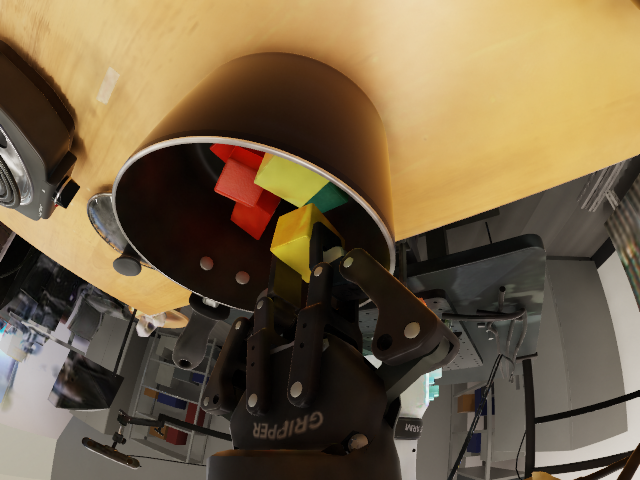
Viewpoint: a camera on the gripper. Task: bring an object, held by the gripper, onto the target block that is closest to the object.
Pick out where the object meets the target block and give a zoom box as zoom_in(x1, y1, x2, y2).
zoom_in(230, 140, 380, 290)
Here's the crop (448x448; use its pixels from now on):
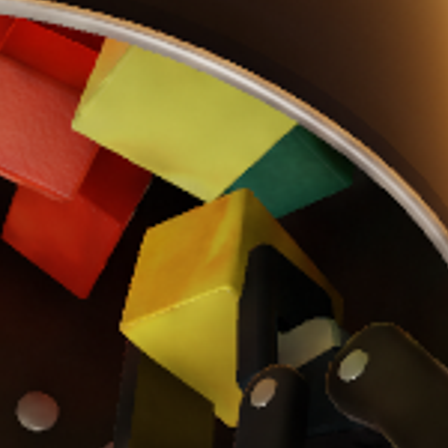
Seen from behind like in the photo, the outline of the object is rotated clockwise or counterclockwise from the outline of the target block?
clockwise
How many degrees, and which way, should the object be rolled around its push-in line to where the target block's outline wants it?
5° counterclockwise.
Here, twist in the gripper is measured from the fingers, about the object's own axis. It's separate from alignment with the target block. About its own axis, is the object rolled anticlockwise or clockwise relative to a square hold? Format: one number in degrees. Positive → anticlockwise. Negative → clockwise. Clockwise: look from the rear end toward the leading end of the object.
-7
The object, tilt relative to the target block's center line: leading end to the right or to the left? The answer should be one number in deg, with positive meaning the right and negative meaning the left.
-1
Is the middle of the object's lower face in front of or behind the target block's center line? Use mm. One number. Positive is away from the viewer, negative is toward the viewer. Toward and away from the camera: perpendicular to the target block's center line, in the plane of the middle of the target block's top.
2.6
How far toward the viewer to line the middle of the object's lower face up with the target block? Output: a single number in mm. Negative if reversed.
2.6
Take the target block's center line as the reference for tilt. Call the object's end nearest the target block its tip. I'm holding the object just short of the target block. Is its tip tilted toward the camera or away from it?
Away from the camera.
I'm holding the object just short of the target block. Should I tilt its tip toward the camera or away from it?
Toward the camera.
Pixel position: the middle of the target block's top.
(264,171)
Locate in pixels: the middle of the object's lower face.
(246,264)
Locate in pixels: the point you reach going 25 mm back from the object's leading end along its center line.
(233,351)
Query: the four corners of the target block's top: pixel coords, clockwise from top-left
(173,156), (273,103), (355,186), (256,229)
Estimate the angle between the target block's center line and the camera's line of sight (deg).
47°
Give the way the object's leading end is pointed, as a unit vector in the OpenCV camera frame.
[0.10, -0.74, 0.66]
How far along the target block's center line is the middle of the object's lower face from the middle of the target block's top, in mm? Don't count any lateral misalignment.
27.0 mm
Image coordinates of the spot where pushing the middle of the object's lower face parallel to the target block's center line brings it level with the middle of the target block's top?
(262,178)
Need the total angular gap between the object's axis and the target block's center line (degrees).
6°
